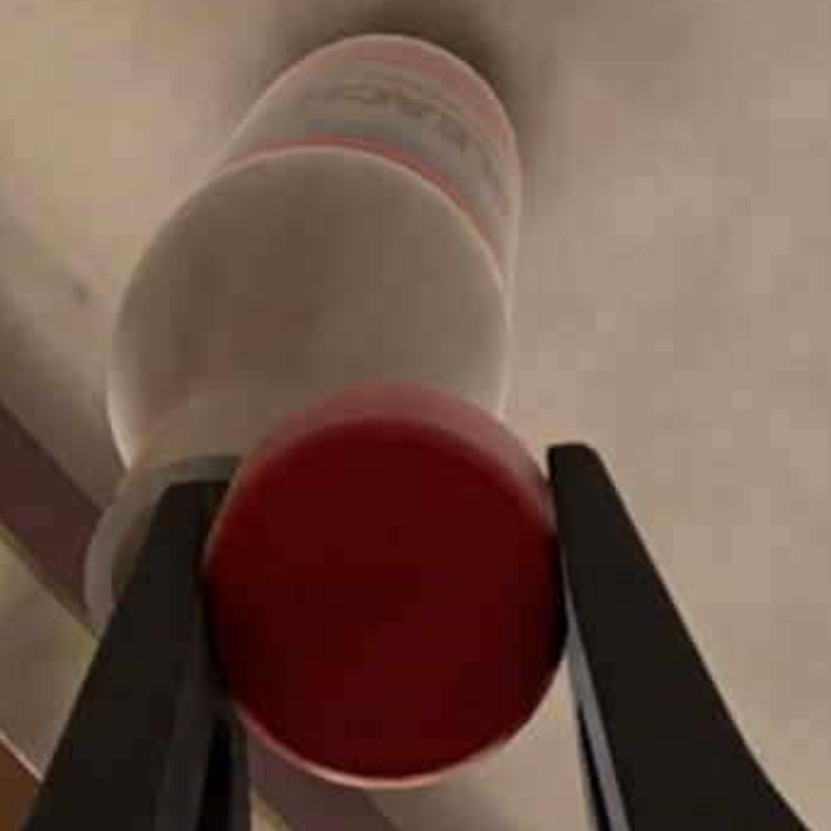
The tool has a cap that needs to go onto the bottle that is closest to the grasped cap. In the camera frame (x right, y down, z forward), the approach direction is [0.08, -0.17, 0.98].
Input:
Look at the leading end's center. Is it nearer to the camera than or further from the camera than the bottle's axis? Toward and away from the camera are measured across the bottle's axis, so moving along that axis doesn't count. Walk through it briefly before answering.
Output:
Leading end at (390, 554), bottle at (223, 588)
Gap along the axis ≈ 4.5 mm
Pushed straight on, it lands at (395, 529)
Its miss has a component of 106.0 px nearer to the camera
Scale that way ≈ 12.52 px/mm
Offset = 106.0 / 12.52 = 8.5 mm
Answer: Nearer

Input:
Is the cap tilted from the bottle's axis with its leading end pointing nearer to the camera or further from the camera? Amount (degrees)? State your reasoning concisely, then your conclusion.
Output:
If it were straight, the cap would be seen about 24° from end-on
It's seen about 14° from end-on
Its tail end leans 24 - 14 = 10° nearer to the camera, so its leading end points further from the camera
Answer: Further, 10°
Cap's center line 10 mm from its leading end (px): (385, 590)
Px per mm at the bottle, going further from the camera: 12.4
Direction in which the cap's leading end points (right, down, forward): [0.04, 0.00, 1.00]
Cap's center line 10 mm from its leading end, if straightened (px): (378, 615)
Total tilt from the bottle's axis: 10°
